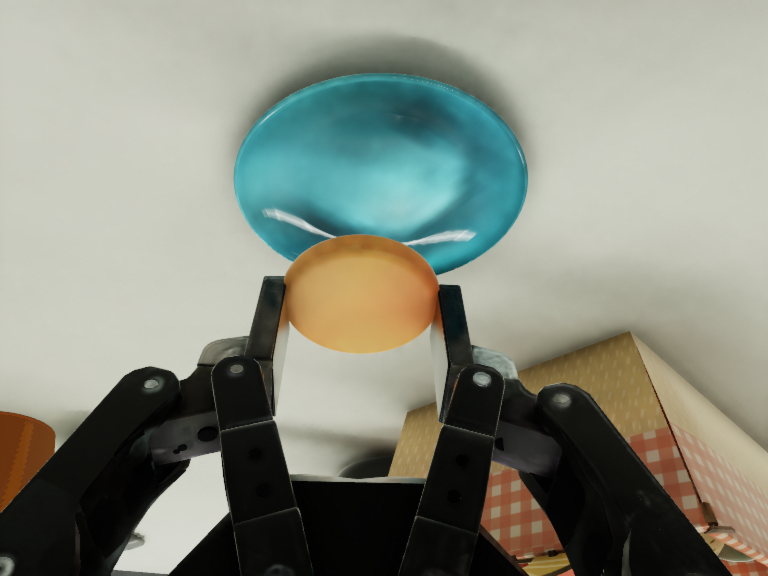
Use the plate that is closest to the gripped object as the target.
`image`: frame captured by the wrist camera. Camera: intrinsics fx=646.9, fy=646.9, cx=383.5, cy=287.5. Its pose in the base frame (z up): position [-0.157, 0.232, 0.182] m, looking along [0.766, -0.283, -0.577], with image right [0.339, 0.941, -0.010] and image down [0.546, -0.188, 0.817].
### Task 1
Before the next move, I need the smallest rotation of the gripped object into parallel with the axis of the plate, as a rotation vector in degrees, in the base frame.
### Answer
[4, 9, 0]
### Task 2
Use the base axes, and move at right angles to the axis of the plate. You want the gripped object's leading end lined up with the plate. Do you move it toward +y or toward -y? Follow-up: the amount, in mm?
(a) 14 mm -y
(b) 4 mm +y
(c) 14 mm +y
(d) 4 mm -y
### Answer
b
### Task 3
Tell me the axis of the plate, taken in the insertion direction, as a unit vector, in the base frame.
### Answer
[0.00, 0.00, -1.00]
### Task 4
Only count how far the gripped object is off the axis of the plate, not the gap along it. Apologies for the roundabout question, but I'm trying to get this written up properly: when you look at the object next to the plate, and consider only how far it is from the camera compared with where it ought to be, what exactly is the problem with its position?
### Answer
It's too close to the camera
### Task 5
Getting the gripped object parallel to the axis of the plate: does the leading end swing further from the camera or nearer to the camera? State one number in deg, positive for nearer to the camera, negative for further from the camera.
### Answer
10
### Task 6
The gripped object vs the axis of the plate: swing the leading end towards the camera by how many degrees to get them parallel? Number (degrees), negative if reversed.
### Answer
10
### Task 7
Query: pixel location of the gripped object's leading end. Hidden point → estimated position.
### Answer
x=361, y=288
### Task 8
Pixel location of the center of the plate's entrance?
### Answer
x=379, y=198
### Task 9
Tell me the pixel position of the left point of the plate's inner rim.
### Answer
x=237, y=193
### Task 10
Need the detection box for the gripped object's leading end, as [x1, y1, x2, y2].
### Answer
[285, 231, 436, 336]
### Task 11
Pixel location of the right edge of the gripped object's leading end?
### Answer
x=436, y=290
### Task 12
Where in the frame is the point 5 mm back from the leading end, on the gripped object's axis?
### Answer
x=360, y=300
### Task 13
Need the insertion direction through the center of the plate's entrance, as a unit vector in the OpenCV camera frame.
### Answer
[0.01, -0.82, 0.58]
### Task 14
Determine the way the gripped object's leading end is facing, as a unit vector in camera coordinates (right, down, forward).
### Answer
[0.00, -0.71, 0.71]
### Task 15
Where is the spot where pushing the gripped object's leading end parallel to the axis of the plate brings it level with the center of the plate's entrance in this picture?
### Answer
x=364, y=196
